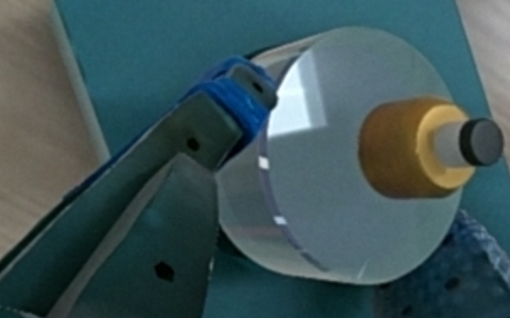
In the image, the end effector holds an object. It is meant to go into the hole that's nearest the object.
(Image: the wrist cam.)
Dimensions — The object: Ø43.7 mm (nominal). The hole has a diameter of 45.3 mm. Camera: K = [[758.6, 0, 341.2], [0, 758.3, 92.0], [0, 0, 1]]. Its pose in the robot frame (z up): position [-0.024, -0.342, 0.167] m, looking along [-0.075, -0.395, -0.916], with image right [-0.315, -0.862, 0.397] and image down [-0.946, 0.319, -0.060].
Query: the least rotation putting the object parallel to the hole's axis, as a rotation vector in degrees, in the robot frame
[-13, 1, 0]

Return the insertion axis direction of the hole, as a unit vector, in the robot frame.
[0.00, 0.00, -1.00]

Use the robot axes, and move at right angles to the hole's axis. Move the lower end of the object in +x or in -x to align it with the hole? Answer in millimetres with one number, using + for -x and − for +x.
-0.1

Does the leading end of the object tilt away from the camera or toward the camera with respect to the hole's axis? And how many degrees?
Toward, 12 degrees

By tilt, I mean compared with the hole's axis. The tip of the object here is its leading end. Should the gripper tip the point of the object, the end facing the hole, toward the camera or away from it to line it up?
Away from it

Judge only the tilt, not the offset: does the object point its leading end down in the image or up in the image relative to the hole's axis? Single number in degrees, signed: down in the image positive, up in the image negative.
5

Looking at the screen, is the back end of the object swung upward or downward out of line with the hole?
upward

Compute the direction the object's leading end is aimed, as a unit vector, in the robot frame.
[0.01, 0.23, -0.97]

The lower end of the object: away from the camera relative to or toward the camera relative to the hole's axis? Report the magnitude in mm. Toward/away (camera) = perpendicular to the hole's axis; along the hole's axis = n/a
Away, 0.1 mm
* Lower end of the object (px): [304, 158]
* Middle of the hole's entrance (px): [294, 158]
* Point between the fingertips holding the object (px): [337, 129]
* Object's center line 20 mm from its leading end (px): [368, 152]
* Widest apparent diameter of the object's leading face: 228 px
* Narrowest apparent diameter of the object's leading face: 191 px
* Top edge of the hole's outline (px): [301, 45]
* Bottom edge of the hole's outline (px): [287, 273]
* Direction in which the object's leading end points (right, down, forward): [-0.58, 0.12, 0.80]
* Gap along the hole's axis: 5.4 mm
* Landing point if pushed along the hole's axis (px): [295, 158]
